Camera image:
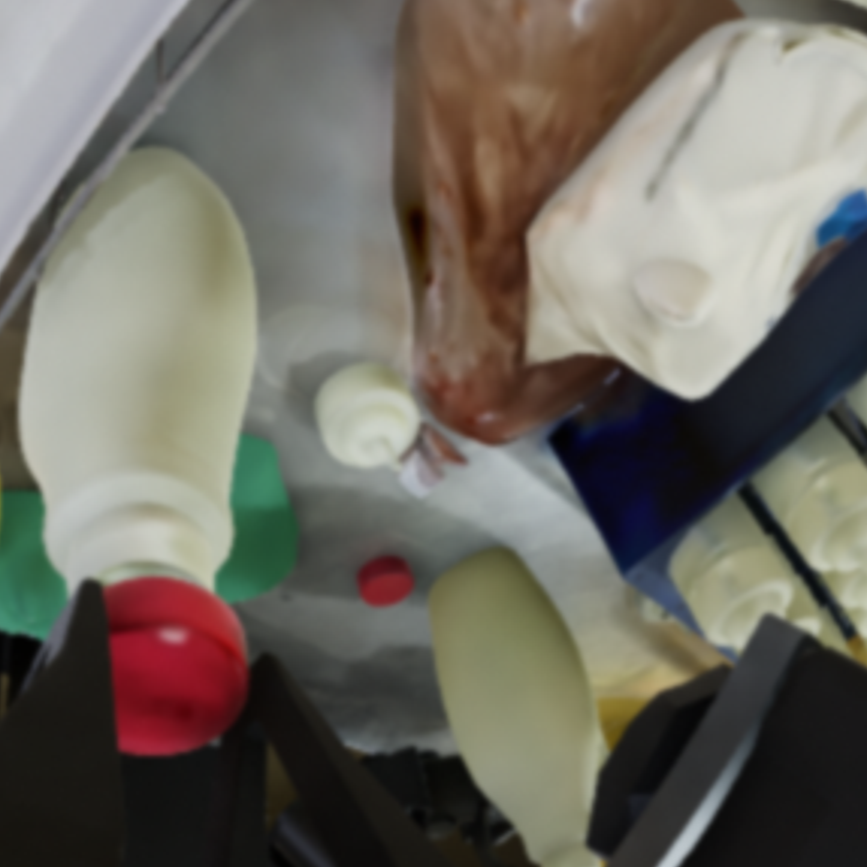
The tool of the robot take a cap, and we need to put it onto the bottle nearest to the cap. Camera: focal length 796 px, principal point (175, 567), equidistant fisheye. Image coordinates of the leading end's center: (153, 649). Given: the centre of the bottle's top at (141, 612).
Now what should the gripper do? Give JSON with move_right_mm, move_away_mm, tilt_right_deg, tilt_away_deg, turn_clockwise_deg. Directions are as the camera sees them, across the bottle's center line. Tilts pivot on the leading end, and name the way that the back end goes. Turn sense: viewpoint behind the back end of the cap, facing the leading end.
{"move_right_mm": -2.2, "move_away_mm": 4.2, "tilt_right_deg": 2, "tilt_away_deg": 12, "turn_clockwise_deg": 0}
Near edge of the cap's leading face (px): (151, 575)
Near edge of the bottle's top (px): (139, 562)
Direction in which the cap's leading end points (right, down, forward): [-0.03, -0.58, 0.81]
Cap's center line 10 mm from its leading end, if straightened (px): (155, 689)
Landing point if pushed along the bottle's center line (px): (150, 599)
